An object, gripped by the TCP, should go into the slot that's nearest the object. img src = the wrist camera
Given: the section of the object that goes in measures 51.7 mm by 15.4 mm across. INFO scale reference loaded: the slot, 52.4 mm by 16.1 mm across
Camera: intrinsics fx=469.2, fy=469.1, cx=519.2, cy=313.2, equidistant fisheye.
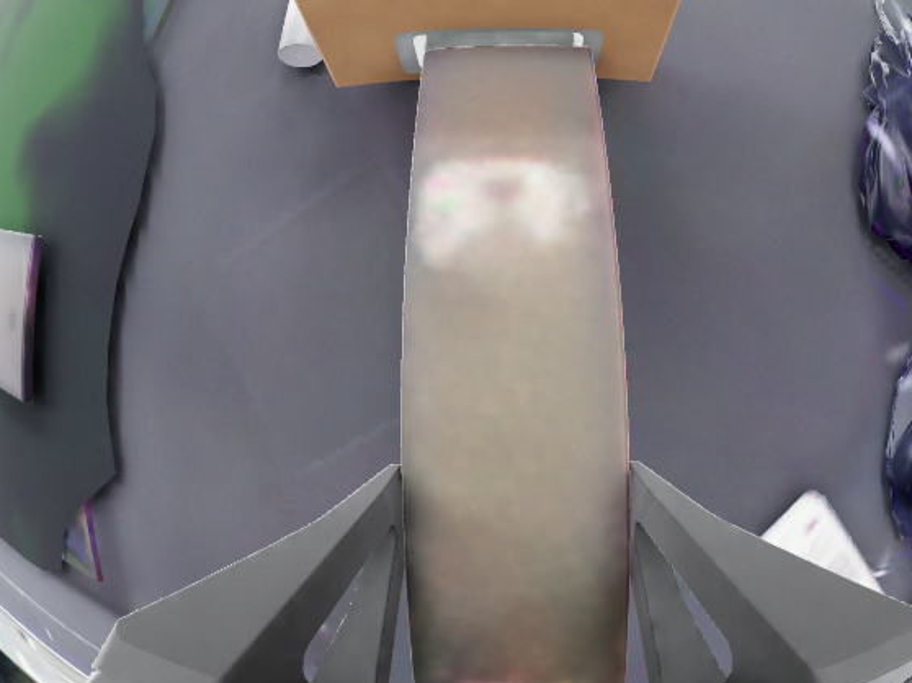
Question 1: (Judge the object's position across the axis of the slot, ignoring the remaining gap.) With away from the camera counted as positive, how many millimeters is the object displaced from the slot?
2 mm
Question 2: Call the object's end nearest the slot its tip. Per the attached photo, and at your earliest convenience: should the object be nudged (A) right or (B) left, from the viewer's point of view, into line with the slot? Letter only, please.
B
